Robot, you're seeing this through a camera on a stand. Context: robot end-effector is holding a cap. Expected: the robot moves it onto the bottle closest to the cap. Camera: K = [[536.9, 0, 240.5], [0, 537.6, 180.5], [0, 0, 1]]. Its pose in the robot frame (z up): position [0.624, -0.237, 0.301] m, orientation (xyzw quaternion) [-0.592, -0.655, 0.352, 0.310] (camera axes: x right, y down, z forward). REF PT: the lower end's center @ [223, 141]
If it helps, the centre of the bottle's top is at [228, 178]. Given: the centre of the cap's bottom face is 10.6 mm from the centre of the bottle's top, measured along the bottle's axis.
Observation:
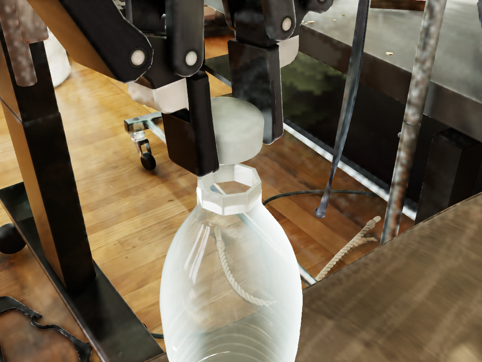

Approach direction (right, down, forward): [0.01, 0.83, 0.56]
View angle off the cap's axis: 56 degrees
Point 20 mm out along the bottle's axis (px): [227, 131]
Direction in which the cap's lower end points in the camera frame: [-0.04, 0.79, 0.62]
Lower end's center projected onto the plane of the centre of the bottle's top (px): [224, 165]
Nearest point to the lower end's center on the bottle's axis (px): [228, 154]
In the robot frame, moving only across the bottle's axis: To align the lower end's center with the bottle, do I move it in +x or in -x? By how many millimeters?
+x, 9 mm
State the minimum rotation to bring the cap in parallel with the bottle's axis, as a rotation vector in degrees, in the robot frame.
[3, -4, 0]
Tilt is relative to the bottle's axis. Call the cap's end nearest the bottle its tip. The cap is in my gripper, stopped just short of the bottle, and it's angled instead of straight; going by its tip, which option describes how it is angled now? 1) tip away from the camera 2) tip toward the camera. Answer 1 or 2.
1
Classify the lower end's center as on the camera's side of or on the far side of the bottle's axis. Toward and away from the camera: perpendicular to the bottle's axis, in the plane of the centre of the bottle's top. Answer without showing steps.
Far side
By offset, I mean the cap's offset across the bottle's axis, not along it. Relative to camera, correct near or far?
Near
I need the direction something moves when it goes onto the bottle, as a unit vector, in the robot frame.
[0.00, 0.00, -1.00]
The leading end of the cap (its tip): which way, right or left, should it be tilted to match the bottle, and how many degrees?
Right, 3°
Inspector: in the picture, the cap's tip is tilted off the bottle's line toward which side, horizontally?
Left
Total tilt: 5 degrees
